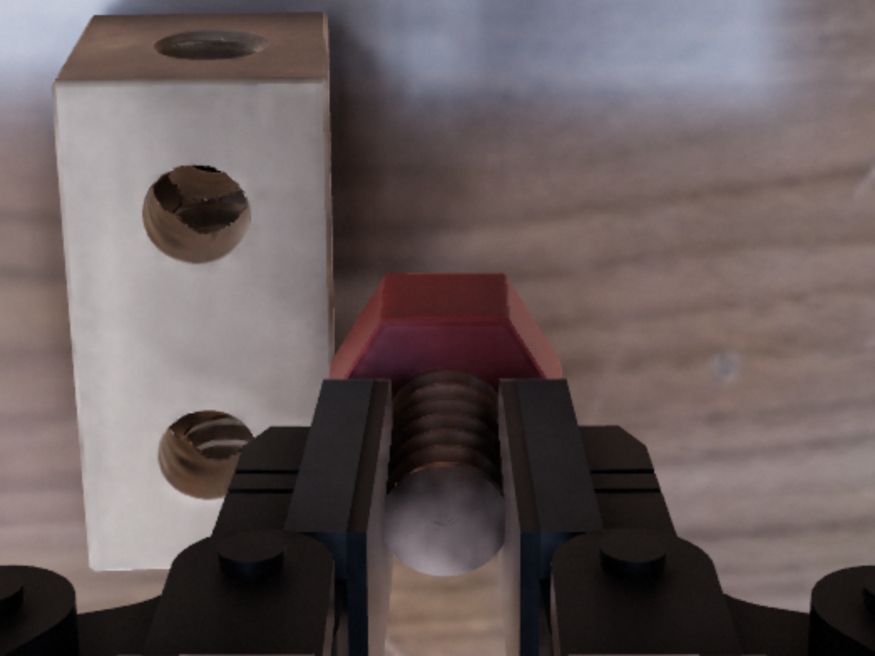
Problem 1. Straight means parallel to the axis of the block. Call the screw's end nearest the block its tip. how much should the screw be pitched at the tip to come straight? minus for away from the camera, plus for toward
-2°

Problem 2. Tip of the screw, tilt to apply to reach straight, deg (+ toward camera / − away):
-2°

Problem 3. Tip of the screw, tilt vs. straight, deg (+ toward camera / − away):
2°

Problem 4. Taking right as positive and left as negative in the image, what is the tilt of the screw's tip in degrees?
4°

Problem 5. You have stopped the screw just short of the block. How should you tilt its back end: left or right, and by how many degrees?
Right, 4°

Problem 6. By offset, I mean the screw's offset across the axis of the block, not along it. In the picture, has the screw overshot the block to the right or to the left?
It has overshot to the right.

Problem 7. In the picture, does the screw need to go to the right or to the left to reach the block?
It needs to go to the left.

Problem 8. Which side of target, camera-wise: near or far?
Far.
